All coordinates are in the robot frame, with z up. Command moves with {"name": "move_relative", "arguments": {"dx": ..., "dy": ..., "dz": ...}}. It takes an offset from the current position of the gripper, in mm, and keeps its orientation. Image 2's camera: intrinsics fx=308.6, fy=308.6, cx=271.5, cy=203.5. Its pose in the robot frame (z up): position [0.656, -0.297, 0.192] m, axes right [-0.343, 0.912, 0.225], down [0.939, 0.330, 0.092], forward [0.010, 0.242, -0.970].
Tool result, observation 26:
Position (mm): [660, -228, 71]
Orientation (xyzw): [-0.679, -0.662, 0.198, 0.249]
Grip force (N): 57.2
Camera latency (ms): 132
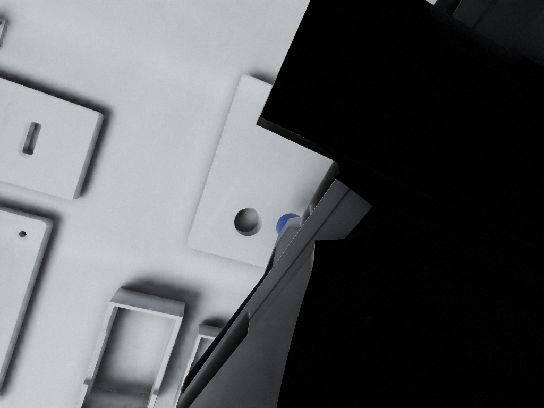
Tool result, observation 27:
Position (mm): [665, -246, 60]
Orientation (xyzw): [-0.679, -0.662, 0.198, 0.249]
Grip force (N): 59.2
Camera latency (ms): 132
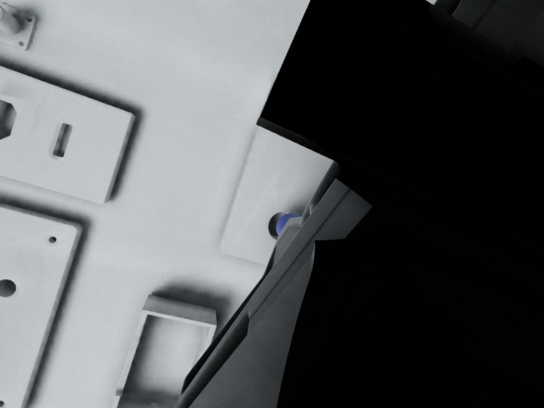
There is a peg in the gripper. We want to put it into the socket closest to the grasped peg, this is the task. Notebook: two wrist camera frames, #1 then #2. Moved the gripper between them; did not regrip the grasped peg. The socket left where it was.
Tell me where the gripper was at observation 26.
[660, -228, 71]

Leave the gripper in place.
{"name": "move_relative", "arguments": {"dx": 0, "dy": 0, "dz": 0}}
